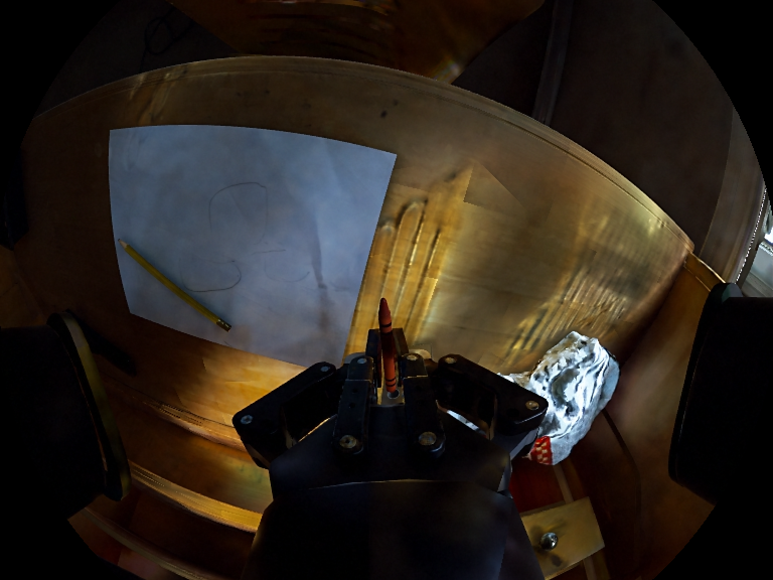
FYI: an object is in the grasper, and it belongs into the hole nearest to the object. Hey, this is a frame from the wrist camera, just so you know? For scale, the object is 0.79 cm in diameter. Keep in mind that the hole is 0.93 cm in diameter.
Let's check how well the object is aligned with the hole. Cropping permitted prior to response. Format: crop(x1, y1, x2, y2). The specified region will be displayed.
crop(320, 330, 430, 440)
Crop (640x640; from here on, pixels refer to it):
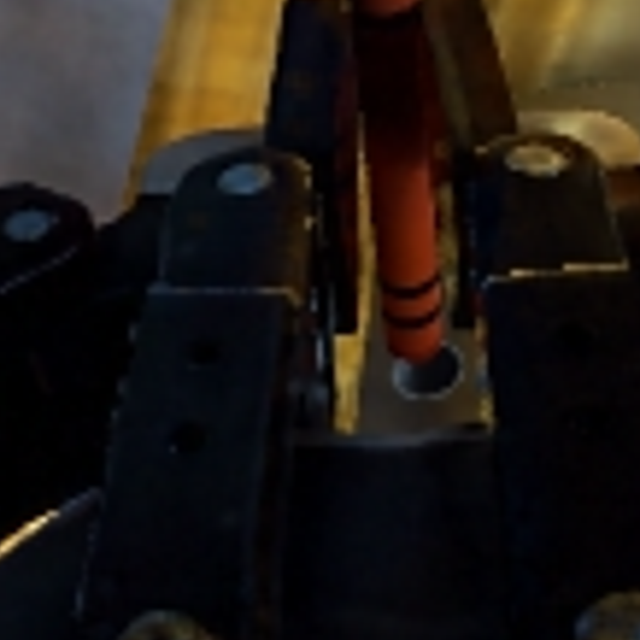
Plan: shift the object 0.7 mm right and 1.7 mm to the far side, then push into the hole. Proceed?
Not yet. Swing the object's tail end 8° left and 3° to the far side, pivoting on its leading end. Then make that move, and push it straight in.
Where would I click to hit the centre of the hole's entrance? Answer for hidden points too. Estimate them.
[428, 370]
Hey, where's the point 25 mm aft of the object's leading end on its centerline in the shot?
[403, 222]
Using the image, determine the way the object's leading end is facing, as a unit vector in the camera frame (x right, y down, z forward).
[0.06, 0.85, 0.52]
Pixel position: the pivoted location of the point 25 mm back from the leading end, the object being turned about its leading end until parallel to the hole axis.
[372, 222]
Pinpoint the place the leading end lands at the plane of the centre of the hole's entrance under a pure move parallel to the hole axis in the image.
[426, 380]
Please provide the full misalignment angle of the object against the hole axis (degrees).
9
